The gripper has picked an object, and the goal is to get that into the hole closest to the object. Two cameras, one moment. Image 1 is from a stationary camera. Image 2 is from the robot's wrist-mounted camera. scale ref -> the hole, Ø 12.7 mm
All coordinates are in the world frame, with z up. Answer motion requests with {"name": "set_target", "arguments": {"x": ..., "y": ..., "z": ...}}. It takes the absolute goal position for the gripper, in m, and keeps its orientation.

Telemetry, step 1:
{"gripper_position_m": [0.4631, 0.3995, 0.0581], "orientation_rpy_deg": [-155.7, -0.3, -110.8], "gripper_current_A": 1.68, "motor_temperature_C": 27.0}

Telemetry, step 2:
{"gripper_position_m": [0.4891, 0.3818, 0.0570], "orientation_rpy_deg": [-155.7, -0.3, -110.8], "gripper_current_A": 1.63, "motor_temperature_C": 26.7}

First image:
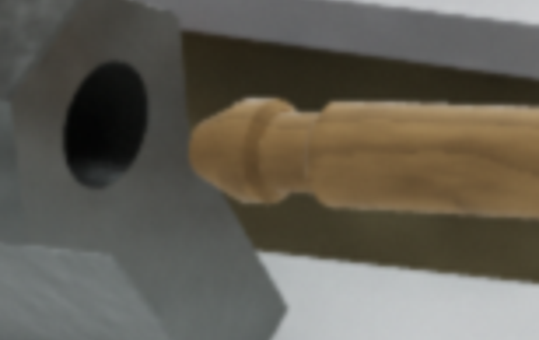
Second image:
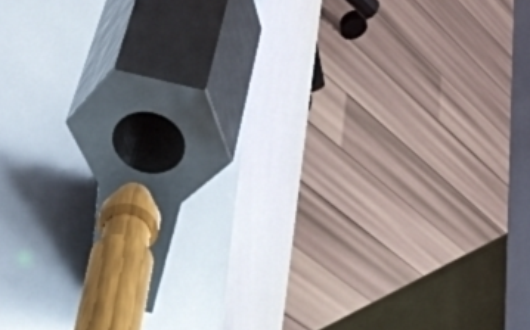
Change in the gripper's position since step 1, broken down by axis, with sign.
[0.0260, -0.0177, -0.0011]
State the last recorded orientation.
[-155.7, -0.3, -110.8]
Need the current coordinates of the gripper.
[0.4891, 0.3818, 0.0570]
